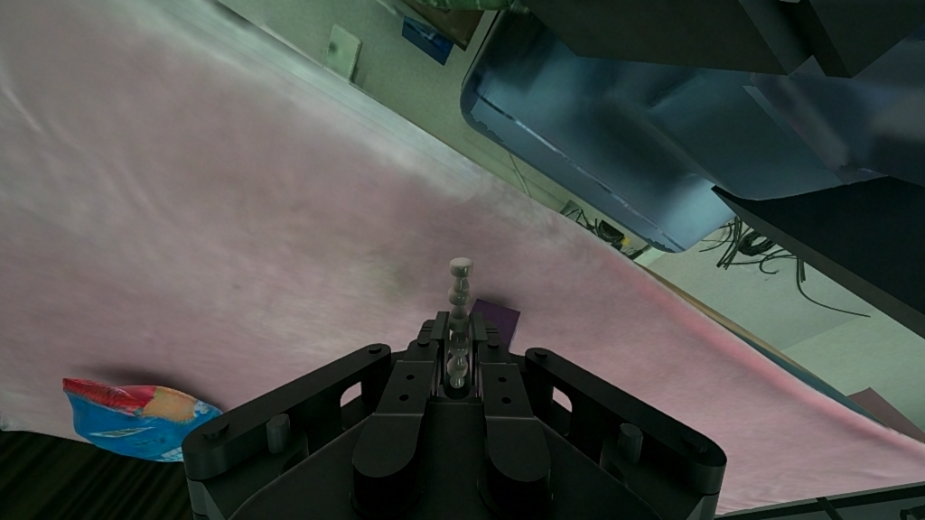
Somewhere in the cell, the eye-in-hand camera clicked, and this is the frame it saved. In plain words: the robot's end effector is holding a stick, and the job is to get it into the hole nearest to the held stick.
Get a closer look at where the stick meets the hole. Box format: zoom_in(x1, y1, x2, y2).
zoom_in(400, 310, 500, 410)
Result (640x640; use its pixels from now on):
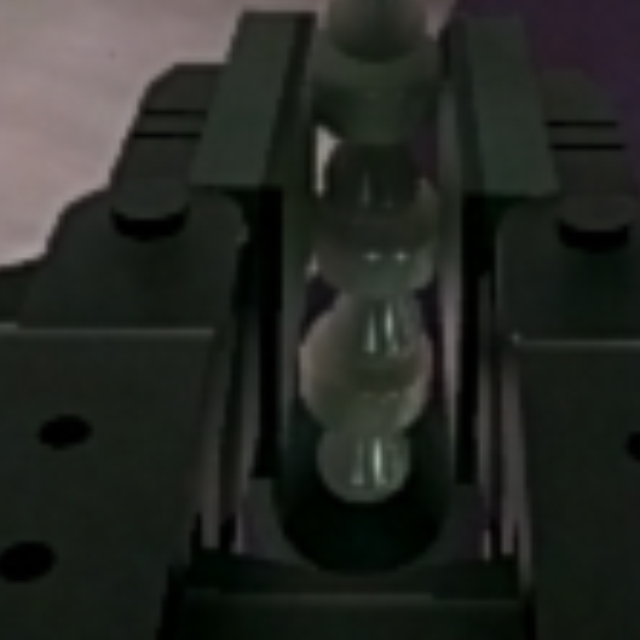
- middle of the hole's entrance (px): (361, 486)
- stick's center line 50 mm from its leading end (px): (372, 39)
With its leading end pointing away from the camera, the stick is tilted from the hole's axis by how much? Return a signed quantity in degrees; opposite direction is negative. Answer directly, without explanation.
-14
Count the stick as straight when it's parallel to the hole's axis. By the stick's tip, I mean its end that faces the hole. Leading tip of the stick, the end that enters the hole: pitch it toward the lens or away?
Away
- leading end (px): (363, 472)
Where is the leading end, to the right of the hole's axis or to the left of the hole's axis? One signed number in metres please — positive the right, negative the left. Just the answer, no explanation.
0.000
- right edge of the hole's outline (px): (451, 486)
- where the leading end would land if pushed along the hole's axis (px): (363, 488)
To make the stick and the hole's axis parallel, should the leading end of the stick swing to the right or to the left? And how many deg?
0°
